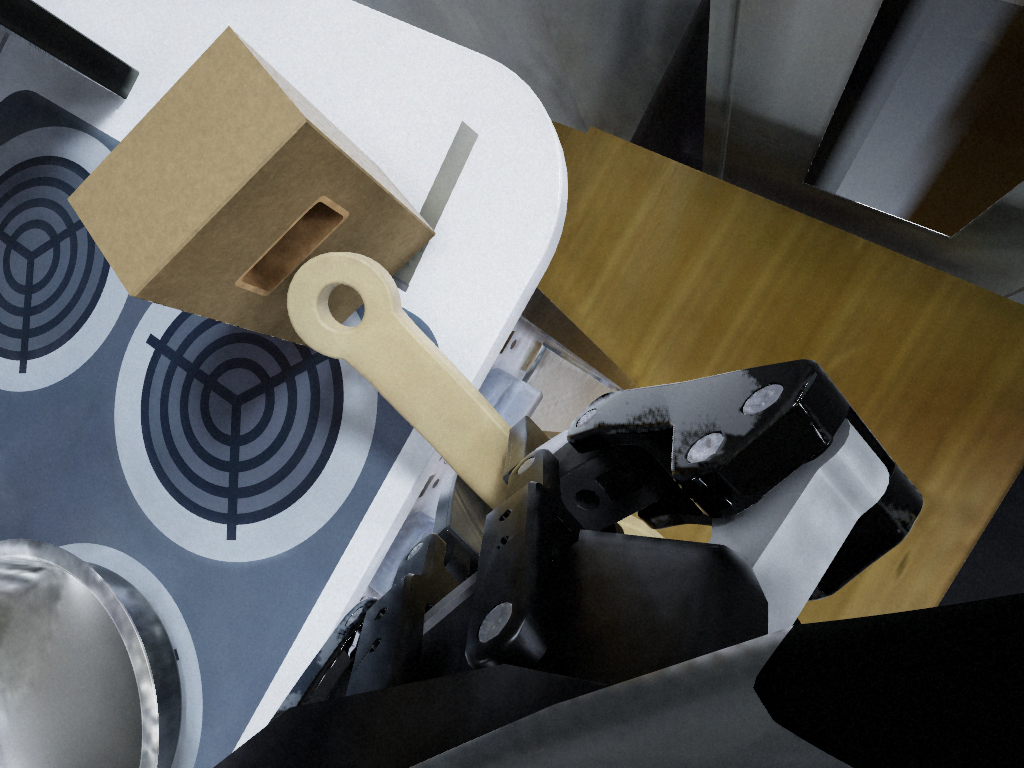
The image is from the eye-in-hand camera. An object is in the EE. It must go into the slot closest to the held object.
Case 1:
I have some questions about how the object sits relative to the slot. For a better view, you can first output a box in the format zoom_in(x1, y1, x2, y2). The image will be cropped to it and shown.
zoom_in(150, 80, 620, 550)
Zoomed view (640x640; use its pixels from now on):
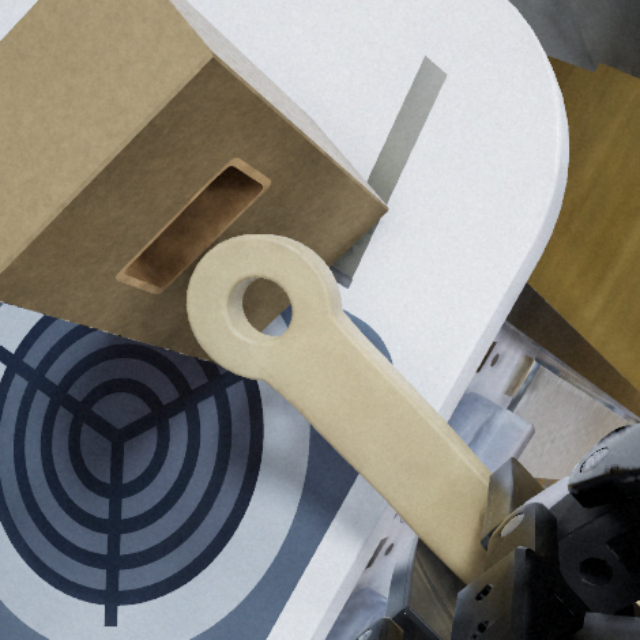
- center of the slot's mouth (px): [195, 229]
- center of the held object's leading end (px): [213, 253]
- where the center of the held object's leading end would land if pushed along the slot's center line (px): [191, 225]

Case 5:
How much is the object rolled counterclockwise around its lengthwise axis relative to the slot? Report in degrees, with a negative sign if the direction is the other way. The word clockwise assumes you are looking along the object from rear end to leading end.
+1

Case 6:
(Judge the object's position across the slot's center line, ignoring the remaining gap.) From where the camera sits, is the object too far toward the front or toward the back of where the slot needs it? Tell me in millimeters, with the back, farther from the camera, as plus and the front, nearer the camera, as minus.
-1.5 mm

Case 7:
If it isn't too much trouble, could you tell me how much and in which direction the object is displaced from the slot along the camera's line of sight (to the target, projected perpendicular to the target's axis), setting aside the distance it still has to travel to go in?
1.5 mm toward the camera

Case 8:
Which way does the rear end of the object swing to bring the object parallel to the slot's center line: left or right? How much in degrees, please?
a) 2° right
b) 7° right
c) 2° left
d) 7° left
d

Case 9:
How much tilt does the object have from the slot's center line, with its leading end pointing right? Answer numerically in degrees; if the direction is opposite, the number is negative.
-7

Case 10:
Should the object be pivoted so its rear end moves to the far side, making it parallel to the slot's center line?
no

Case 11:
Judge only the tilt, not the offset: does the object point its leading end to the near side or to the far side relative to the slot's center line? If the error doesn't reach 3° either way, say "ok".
near side
